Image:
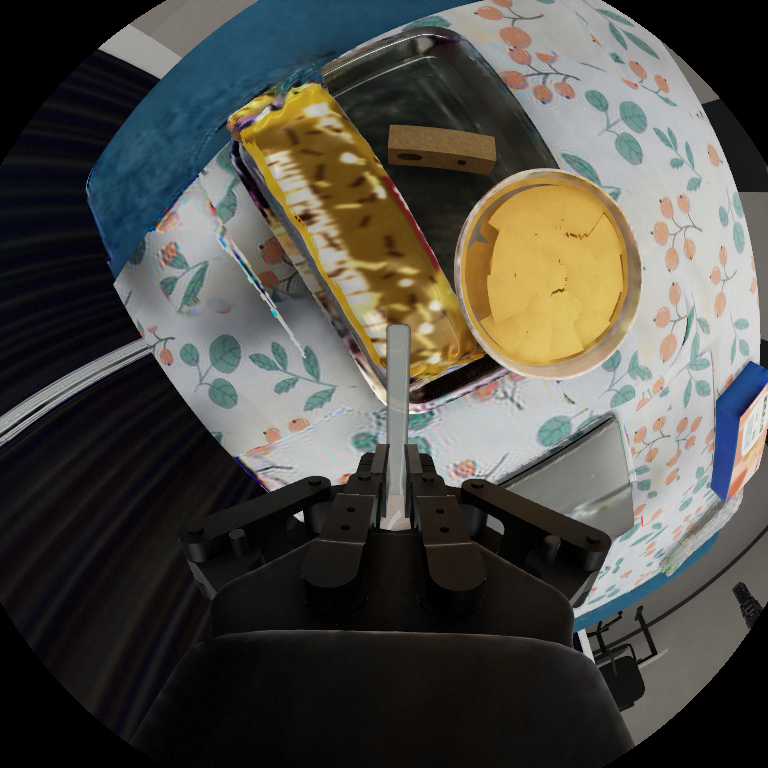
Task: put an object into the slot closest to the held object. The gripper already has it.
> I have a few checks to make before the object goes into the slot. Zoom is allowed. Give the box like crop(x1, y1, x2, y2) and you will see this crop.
crop(270, 100, 630, 460)
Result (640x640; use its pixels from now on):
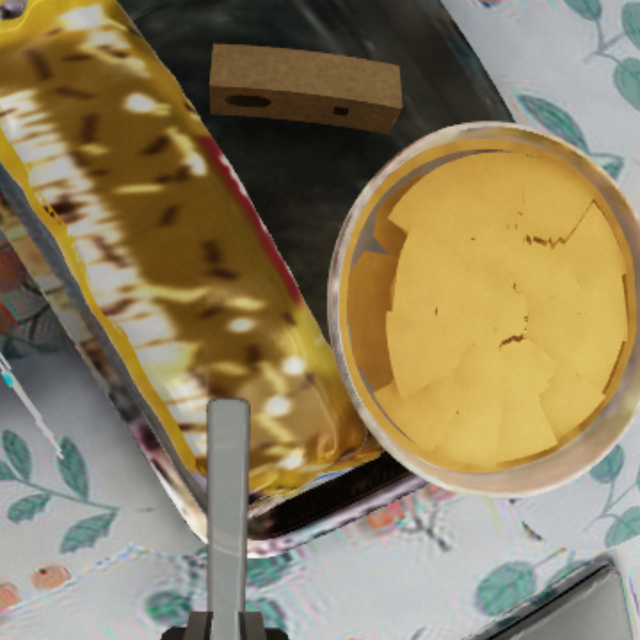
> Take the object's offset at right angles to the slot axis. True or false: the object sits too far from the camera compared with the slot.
False
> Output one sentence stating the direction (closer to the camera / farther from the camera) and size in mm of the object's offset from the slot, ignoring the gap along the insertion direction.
The object is 5 mm closer to the camera.
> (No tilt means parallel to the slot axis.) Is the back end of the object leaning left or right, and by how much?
Right, 4°
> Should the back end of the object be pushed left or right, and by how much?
Left, 4°
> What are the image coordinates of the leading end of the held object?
[228, 397]
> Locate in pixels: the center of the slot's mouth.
[247, 101]
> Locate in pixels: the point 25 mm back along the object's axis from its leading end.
[227, 488]
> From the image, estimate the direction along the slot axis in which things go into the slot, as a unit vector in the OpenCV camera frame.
[0.07, -0.99, -0.11]
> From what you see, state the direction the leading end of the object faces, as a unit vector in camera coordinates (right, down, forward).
[0.01, -1.00, -0.10]
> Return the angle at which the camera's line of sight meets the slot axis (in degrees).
54
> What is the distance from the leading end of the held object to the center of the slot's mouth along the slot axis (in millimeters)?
101
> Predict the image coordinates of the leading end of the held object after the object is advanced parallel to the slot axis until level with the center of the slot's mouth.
[248, 91]
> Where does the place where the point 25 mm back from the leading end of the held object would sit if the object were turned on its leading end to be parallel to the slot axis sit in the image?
[221, 488]
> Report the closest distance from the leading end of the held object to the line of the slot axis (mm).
5
